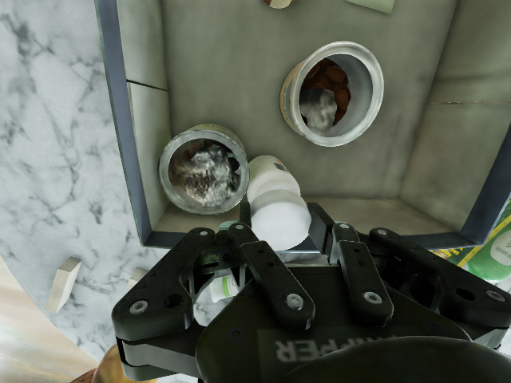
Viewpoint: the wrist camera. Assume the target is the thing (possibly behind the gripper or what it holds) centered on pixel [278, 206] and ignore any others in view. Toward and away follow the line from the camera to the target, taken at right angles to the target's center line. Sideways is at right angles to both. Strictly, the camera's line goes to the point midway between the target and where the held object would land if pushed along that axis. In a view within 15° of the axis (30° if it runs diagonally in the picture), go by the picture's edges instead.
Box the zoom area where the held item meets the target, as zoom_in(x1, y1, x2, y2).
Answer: zoom_in(220, 160, 330, 270)
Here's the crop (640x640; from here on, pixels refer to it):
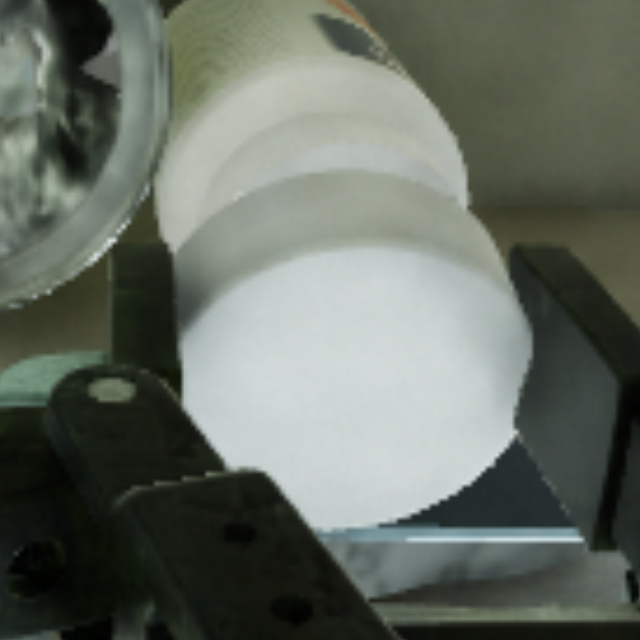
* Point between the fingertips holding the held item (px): x=331, y=306
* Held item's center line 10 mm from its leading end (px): x=340, y=369
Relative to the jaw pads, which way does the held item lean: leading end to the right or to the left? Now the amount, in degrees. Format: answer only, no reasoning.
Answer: 0°
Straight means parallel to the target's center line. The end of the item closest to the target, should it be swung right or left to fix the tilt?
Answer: It should be swung left.
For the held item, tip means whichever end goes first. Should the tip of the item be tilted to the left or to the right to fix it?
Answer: The tip should be tilted to the left.
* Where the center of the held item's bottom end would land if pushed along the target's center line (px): x=298, y=242
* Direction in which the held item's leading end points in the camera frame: [-0.06, -0.54, 0.84]
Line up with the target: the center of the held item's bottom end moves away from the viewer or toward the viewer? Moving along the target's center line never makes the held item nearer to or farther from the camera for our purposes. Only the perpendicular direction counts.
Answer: Away
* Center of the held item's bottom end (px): x=329, y=319
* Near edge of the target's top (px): x=292, y=152
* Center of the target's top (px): x=341, y=269
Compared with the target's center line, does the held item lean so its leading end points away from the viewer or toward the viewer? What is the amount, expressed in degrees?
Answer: Toward, 10°
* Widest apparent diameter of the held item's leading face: 358 px
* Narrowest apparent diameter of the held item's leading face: 276 px
